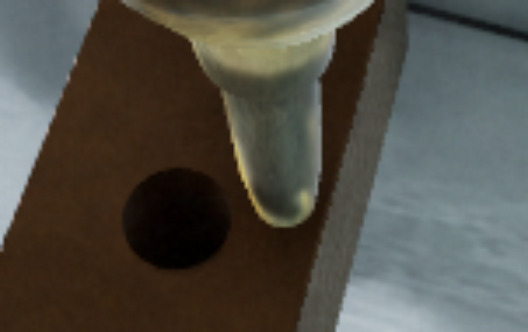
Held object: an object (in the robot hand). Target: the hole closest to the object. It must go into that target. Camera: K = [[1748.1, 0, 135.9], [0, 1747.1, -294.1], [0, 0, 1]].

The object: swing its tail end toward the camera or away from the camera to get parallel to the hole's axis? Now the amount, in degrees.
away, 4°
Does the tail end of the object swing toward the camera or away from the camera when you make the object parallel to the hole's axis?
away
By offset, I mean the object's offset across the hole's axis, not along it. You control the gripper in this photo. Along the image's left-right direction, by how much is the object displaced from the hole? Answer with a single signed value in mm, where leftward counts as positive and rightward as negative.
-10 mm
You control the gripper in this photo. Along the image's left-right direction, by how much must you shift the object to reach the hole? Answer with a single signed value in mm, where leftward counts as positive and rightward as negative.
+10 mm
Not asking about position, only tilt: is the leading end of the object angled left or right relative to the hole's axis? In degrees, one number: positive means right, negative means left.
1
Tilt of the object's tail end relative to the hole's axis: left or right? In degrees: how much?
left, 1°
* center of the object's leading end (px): (285, 201)
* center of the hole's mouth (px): (176, 217)
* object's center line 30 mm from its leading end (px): (259, 35)
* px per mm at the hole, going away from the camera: 10.0
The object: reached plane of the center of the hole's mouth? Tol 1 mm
yes
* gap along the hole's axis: 1 mm
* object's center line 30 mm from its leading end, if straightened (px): (259, 13)
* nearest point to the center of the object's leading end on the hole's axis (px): (175, 213)
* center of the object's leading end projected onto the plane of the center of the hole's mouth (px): (285, 205)
